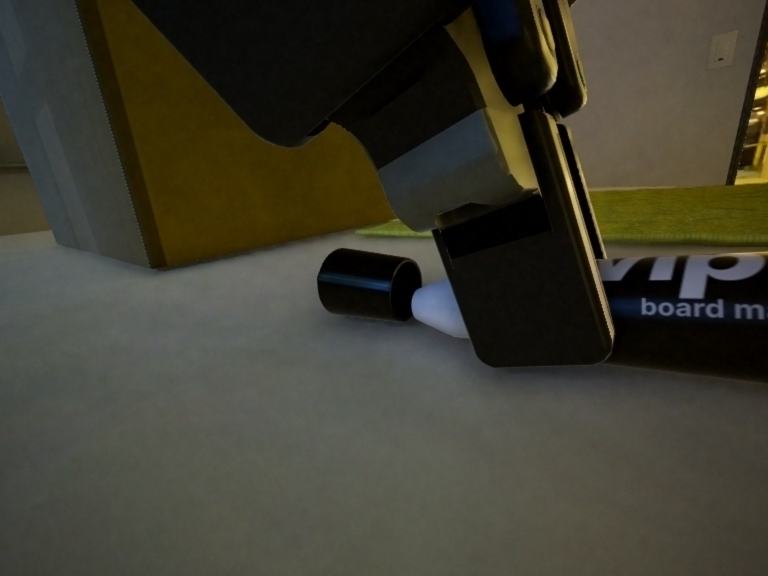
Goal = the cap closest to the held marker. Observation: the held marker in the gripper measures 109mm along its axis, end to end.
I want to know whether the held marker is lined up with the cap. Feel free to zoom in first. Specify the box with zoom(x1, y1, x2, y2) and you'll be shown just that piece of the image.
zoom(350, 220, 510, 380)
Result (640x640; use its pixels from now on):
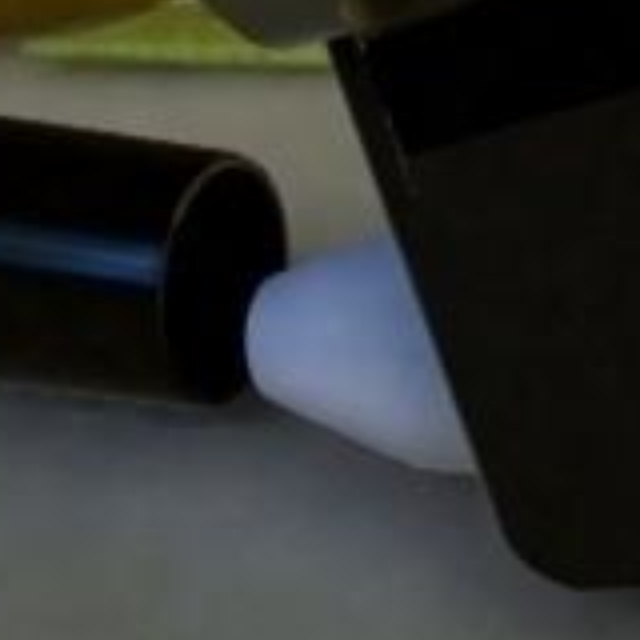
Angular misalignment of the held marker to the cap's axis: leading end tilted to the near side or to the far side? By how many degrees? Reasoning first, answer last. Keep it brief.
If it were straight, the held marker would be seen about 62° from end-on
It's seen about 58° from end-on
Its tail end leans 62 - 58 = 4° to the near side, so its leading end points to the far side
Answer: 4 deg to the far side
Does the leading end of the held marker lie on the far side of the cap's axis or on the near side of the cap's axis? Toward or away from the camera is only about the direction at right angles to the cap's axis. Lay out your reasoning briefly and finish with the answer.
Leading end at (281, 337), cap at (228, 281)
Gap along the axis ≈ 3.7 mm
Pushed straight in, it lands at (230, 329)
Its miss has a component of 9.0 px to the far side
Scale that way ≈ 7.96 px/mm
Offset = 9.0 / 7.96 = 1.1 mm
Answer: Far side
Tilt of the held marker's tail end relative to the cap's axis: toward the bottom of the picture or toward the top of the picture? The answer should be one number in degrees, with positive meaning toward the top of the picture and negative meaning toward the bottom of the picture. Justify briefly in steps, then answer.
Leading end at (281, 337)
10 mm back along its center line: (429, 343)
If it were straight, that would be at (431, 361)
The difference has a component of 18.1 px toward the top of the picture
At about 17.24 px/mm, that's 18.1 / 17.24 = 1.0 mm
Its tail end leans asin(1.0 / 10) = 6° that way, so its leading end points toward the bottom of the picture
Answer: 6
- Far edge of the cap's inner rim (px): (282, 291)
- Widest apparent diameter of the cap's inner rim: 230 px
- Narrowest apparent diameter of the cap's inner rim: 118 px
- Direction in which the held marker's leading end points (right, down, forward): [-0.79, 0.00, 0.62]
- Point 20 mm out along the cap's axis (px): (540, 324)
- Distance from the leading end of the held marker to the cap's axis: 3.2 mm
